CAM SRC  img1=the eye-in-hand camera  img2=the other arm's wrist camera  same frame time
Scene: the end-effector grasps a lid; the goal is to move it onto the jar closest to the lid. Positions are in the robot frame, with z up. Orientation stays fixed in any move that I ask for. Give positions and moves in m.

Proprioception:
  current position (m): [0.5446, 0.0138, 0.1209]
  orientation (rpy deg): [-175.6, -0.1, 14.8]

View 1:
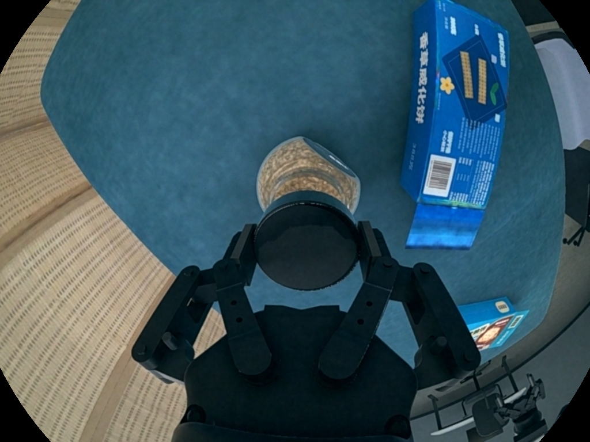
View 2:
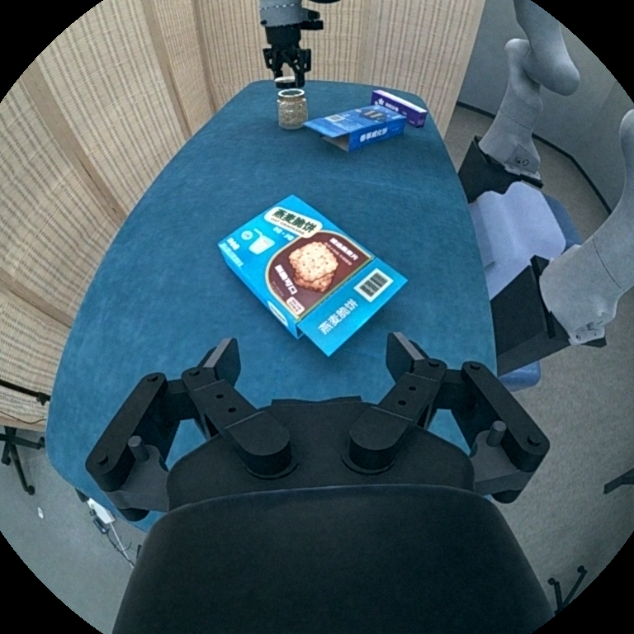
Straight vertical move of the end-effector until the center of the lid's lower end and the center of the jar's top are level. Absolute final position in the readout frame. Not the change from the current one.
[0.5446, 0.0138, 0.0985]

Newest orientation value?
[-175.6, -0.1, 14.8]
